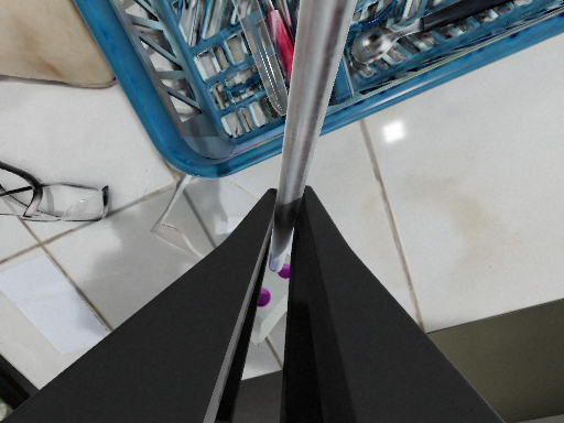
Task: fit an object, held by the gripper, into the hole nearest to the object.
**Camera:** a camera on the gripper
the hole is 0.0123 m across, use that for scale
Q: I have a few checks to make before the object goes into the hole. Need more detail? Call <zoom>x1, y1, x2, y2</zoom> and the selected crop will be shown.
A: <zoom>190, 190, 320, 320</zoom>
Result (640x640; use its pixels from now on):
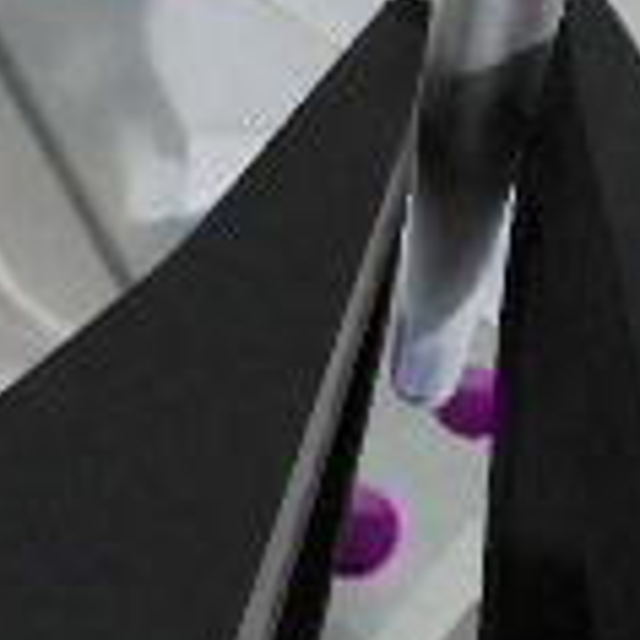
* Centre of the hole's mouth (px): (353, 529)
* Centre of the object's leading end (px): (423, 375)
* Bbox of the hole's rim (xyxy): [309, 487, 397, 575]
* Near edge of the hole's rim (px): (346, 575)
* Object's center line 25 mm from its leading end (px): (444, 274)
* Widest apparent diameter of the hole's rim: 91 px
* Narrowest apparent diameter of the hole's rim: 87 px
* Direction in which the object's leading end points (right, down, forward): [-0.10, 0.59, 0.80]
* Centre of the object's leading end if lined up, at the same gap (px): (372, 369)
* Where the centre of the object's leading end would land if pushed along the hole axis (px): (395, 534)
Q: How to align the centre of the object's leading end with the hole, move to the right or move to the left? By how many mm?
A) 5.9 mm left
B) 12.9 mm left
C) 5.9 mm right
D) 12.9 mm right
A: A
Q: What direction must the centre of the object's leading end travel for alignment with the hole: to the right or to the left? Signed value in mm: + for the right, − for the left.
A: -5.9
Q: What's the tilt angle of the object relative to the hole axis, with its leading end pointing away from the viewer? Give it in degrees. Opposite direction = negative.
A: 11.7
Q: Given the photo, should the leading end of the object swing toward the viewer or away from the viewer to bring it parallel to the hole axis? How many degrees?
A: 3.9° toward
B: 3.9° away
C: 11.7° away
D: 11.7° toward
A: D
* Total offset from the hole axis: 5.9 mm
